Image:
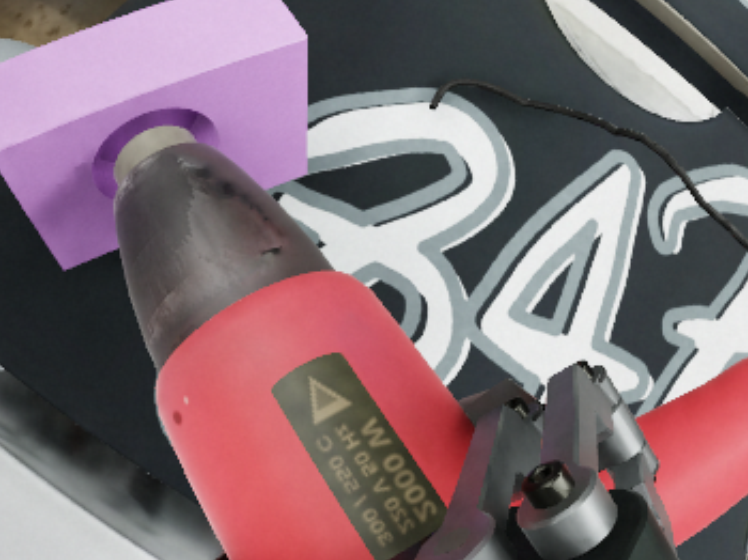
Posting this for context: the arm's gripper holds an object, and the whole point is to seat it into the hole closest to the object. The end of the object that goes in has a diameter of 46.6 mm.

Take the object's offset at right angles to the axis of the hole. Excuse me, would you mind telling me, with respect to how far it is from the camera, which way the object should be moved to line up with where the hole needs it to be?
Farther from the camera

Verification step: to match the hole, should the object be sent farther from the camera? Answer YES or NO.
YES

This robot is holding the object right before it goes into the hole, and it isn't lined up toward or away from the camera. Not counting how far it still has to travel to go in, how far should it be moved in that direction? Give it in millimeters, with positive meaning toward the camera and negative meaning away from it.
-17.3 mm

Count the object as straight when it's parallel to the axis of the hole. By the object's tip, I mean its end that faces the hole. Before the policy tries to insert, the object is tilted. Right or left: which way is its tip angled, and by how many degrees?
Left, 5 degrees
